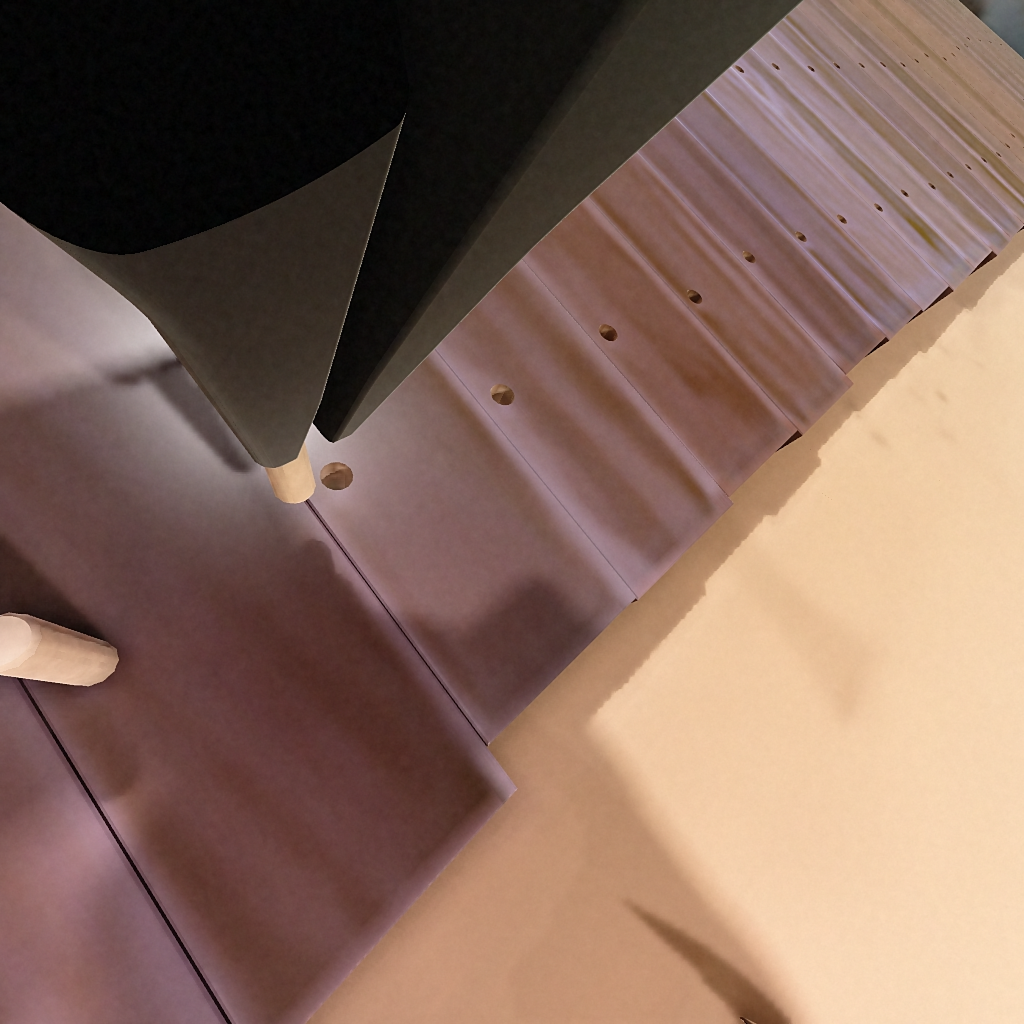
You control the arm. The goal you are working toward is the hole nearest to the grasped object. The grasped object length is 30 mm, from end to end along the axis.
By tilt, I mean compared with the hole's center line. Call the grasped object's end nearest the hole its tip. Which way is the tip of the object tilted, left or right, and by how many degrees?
Right, 6 degrees
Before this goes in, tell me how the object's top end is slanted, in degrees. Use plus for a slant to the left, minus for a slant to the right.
+6°
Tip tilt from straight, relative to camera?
14° toward the camera.
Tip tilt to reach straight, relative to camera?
14° away from the camera.
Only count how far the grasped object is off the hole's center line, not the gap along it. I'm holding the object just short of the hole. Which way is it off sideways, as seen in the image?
Left.
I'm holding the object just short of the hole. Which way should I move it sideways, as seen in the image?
Right.
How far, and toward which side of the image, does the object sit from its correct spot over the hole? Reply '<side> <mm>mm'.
left 6.1mm
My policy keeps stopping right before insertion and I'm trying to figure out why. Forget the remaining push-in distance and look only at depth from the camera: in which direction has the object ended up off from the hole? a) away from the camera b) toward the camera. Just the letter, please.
b
